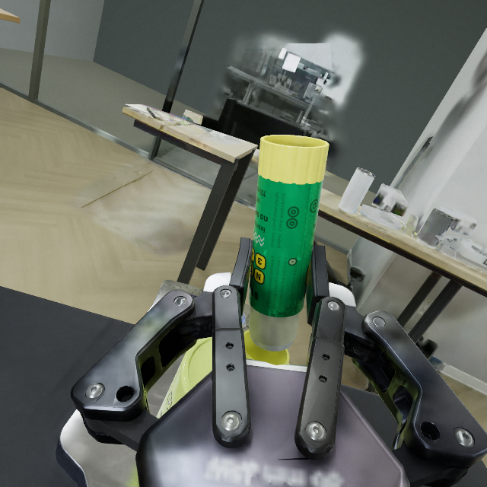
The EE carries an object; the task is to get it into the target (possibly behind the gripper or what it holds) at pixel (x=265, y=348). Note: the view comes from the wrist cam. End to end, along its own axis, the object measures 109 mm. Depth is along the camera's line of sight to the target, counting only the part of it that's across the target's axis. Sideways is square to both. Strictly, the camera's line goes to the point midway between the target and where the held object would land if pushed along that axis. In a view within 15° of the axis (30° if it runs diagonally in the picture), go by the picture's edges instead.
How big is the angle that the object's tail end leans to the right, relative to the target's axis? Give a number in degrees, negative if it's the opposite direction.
-18
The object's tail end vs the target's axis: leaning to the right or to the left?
left
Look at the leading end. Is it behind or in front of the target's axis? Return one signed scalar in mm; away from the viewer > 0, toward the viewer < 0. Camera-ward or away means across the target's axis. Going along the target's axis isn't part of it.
0.6
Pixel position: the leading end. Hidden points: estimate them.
(271, 337)
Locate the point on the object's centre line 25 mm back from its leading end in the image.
(276, 300)
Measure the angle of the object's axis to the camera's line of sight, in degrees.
51 degrees
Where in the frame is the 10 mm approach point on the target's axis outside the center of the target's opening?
(272, 335)
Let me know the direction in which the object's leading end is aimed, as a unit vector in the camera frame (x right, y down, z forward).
[-0.06, 0.90, 0.43]
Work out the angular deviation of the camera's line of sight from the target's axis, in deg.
52 degrees
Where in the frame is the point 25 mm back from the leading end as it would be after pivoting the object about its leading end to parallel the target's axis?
(290, 303)
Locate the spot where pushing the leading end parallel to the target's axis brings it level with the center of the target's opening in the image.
(265, 347)
